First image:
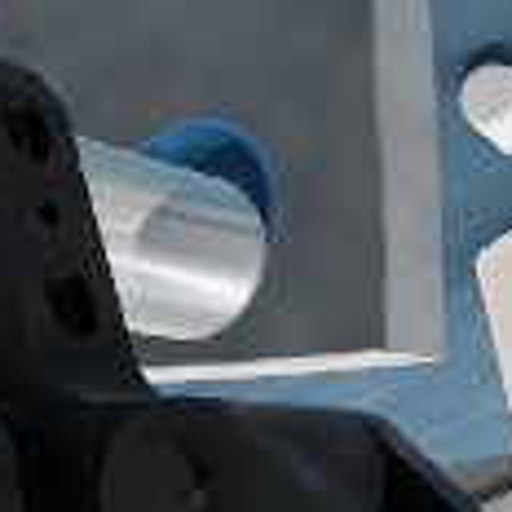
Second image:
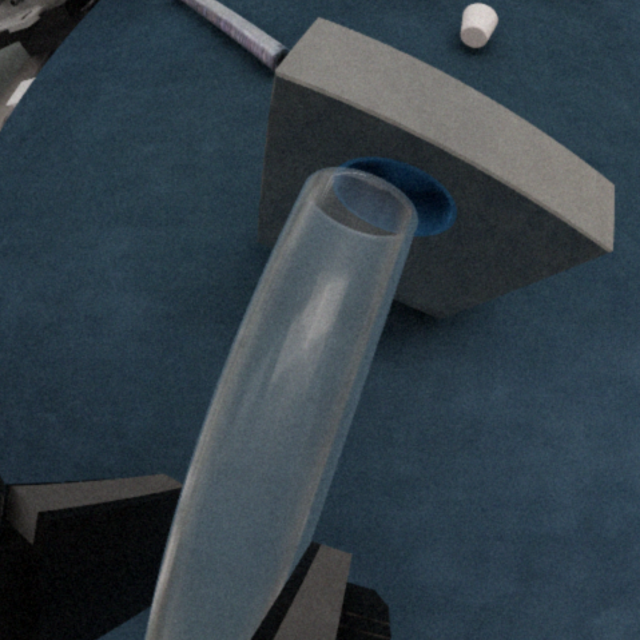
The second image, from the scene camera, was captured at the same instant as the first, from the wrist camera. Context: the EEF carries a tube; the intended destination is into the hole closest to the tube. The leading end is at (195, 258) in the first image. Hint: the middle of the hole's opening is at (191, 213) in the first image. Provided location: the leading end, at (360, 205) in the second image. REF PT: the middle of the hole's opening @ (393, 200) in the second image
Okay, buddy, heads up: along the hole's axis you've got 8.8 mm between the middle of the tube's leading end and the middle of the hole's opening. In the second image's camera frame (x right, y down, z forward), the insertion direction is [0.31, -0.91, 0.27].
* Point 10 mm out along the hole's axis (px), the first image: (149, 201)
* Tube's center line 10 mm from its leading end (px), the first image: (151, 248)
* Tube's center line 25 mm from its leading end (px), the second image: (308, 337)
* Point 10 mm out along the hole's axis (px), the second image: (378, 241)
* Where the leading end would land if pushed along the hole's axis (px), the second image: (376, 168)
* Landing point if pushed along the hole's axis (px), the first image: (231, 266)
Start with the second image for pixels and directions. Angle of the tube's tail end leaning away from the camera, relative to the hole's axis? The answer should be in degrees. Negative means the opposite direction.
-0.2
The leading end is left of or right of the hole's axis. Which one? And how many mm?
5 mm left
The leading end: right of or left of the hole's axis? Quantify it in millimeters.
5 mm left
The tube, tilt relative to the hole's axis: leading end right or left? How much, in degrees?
0.3° right
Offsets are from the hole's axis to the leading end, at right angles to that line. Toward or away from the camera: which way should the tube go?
Away from the camera
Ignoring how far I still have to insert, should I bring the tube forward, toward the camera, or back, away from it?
I should bring it back.
